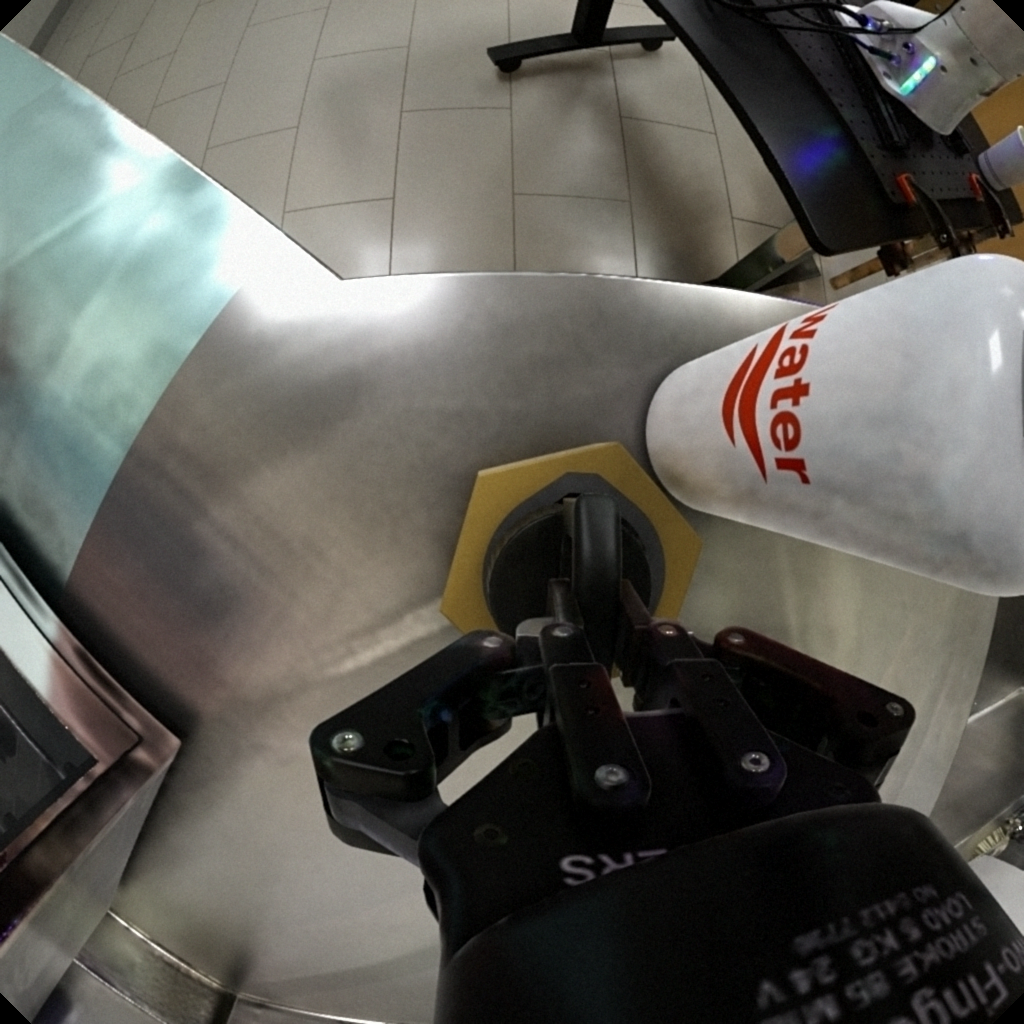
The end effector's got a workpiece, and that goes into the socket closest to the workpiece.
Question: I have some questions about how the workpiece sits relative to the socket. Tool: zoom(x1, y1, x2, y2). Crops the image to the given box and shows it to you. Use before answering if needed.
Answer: zoom(390, 350, 700, 660)
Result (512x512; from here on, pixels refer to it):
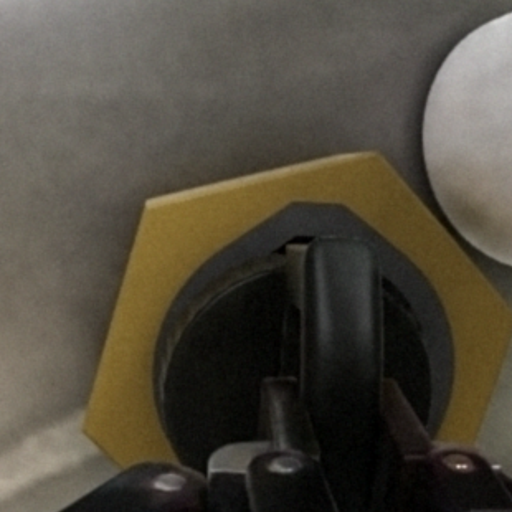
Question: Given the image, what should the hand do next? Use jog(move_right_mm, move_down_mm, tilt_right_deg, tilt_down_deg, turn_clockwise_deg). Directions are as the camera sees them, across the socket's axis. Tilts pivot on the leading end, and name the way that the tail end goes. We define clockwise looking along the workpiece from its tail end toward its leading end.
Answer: jog(6.8, 1.0, 1, -1, 0)
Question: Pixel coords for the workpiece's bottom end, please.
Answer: (288, 379)
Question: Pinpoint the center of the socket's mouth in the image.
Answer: (308, 376)
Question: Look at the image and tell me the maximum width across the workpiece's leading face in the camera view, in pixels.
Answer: 253
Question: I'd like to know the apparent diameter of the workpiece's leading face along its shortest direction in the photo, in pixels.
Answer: 240
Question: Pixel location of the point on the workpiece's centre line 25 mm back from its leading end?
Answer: (304, 406)
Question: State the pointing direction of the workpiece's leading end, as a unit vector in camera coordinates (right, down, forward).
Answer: [-0.05, -0.13, 0.99]
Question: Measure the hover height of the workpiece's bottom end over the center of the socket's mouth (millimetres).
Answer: 6.3
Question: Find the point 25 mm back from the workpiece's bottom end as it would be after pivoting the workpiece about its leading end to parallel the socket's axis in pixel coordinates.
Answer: (305, 405)
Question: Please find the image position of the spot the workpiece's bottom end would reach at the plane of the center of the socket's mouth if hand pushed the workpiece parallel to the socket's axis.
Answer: (284, 373)
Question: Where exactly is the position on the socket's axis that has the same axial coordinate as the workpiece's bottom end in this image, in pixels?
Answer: (312, 382)
